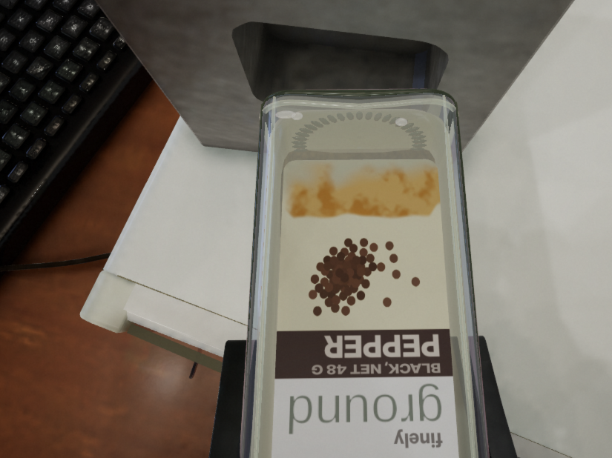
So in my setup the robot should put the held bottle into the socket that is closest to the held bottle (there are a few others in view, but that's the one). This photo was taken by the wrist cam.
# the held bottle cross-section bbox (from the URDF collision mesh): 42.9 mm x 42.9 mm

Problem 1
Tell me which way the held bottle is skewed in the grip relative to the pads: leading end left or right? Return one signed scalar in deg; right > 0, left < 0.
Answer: 1

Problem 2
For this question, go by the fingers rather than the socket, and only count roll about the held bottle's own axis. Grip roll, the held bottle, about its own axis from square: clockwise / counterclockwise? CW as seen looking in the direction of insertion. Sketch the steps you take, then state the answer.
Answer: Across its leading end, its midline runs from x=271, y=133 to x=446, y=131
Square in the fingers, that would run from x=271, y=131 to x=446, y=132
So it's rolled about 2° counterclockwise
Answer: counterclockwise

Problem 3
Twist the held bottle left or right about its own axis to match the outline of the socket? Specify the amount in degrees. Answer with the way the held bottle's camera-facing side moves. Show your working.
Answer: Across its leading end, its midline runs from x=271, y=133 to x=446, y=131
Matched to the socket, that would run from x=270, y=131 to x=445, y=133
So it's rolled about 3° left
Answer: right, 3 deg

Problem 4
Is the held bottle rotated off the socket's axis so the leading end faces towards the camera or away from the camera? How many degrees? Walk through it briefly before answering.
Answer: If it were straight, the held bottle would be seen about 71° from end-on
It's seen about 61° from end-on
Its back end leans 71 - 61 = 10° towards the camera, so its leading end points away from the camera
Answer: away, 10 deg

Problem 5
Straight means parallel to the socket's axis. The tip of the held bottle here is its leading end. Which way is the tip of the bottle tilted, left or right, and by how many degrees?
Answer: Left, 6 degrees

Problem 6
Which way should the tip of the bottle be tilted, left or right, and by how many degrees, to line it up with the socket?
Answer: Right, 6 degrees

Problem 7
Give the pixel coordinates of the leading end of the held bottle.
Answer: x=359, y=132

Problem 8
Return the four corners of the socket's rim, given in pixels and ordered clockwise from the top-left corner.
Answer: x=225, y=17, x=456, y=45, x=422, y=123, x=256, y=104

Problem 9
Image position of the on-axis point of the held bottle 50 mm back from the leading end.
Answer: x=362, y=345

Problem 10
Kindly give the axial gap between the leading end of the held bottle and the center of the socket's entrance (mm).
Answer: 12.9 mm

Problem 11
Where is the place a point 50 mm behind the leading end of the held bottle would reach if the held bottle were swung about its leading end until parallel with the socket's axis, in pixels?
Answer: x=335, y=346

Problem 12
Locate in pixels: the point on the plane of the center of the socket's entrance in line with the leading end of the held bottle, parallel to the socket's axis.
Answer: x=364, y=82

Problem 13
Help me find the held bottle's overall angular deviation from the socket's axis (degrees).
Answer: 12 deg
